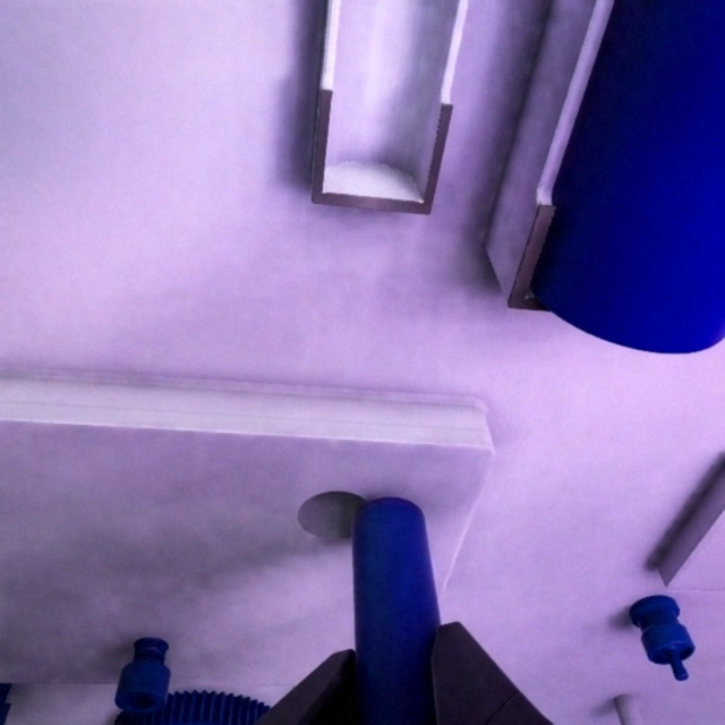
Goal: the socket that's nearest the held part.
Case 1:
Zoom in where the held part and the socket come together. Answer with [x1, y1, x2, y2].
[280, 385, 620, 725]
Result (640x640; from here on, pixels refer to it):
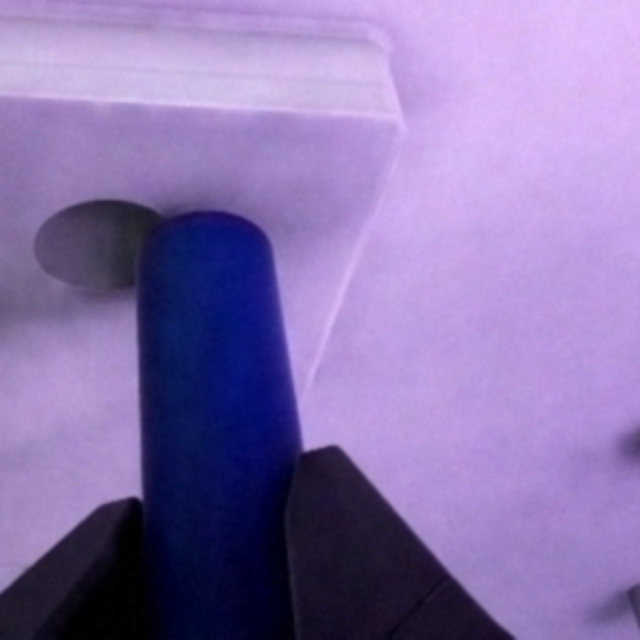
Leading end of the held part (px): [204, 257]
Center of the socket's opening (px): [105, 247]
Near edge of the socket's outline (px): [100, 201]
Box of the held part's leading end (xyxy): [135, 207, 273, 304]
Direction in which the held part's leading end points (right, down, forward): [-0.03, -0.54, 0.84]
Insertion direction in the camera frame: [-0.05, -0.63, 0.78]
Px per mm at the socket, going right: 8.5
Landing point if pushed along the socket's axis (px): [202, 236]
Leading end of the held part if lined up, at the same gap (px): [105, 269]
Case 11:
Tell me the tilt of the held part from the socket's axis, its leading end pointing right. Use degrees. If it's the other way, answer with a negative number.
1
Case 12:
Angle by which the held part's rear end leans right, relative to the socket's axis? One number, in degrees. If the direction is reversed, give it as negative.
-1
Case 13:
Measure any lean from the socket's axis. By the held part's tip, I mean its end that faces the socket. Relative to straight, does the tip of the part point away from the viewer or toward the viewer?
away
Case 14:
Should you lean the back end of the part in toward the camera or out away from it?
away
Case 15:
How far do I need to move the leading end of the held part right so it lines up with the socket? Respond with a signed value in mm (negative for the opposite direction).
-11.4
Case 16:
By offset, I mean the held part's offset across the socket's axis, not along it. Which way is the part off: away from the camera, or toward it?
toward
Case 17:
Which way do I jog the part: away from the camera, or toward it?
away
